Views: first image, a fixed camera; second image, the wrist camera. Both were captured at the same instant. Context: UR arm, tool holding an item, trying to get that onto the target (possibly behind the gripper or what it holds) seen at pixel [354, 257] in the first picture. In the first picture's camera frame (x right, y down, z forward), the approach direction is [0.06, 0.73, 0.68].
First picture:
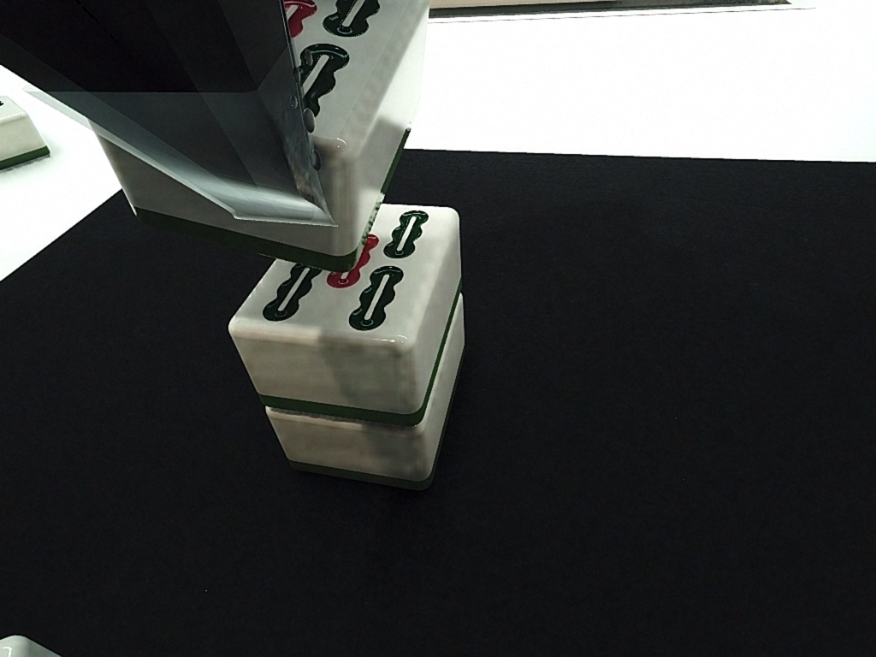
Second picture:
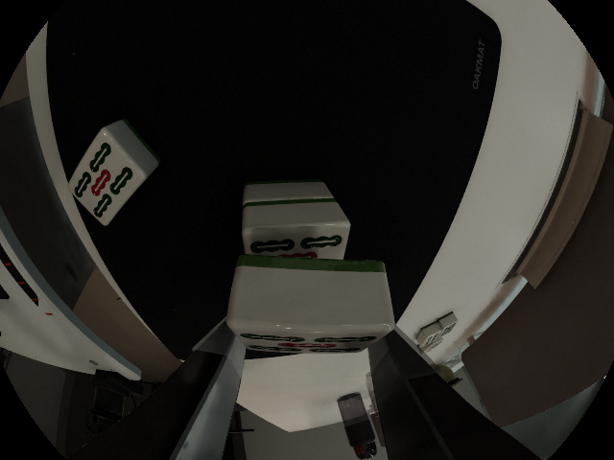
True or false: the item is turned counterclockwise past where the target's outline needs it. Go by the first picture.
True
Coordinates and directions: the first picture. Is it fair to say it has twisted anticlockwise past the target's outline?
Yes
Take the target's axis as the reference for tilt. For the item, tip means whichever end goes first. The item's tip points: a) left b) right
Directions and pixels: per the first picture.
a
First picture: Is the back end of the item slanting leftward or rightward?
It slants rightward.
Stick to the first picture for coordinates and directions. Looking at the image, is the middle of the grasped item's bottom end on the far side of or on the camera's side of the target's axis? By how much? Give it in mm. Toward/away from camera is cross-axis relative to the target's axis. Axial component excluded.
far side, 2.9 mm
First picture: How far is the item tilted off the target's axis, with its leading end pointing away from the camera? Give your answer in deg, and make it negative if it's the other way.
16
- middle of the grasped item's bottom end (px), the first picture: (296,158)
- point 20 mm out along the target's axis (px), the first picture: (333,157)
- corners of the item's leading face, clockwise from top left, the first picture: (254,67), (421,107), (352,281), (131,226)
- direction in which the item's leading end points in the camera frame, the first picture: [-0.12, 0.54, 0.83]
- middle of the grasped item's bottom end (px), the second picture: (308,283)
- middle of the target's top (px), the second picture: (298,257)
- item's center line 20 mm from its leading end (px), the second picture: (308,340)
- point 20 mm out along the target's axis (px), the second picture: (308,295)
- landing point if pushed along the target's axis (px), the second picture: (298,246)
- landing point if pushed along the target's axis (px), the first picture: (321,255)
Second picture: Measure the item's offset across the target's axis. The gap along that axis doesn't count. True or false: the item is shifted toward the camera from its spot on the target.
True
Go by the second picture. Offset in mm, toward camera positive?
6.4 mm
